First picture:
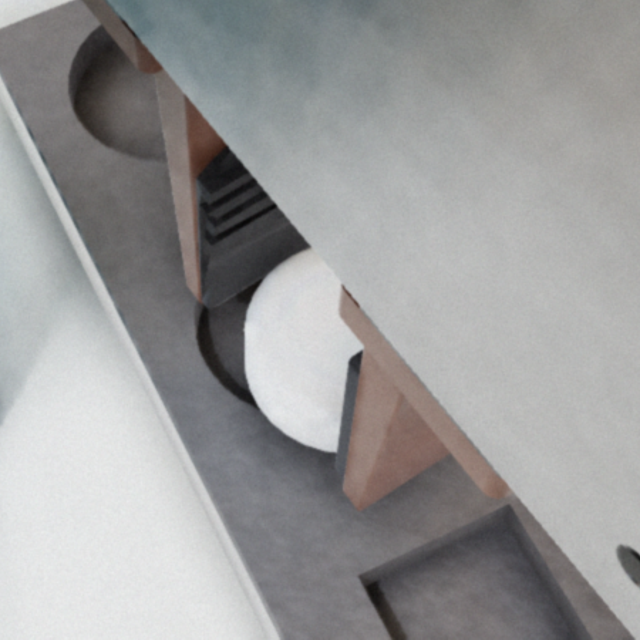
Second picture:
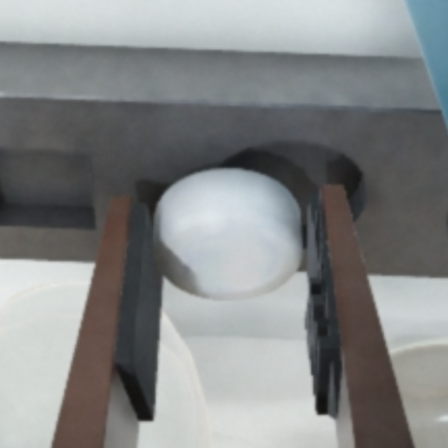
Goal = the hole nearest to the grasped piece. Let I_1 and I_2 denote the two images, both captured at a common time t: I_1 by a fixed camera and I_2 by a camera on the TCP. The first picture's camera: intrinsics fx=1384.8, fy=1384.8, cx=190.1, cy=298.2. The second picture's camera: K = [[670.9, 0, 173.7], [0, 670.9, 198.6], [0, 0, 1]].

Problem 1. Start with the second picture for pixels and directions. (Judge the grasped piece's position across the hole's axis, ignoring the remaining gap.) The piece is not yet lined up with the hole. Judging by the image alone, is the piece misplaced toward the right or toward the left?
Toward the left

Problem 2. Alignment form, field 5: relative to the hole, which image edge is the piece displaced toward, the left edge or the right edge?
Left edge

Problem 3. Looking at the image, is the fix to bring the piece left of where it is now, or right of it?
The fix is to bring it right.
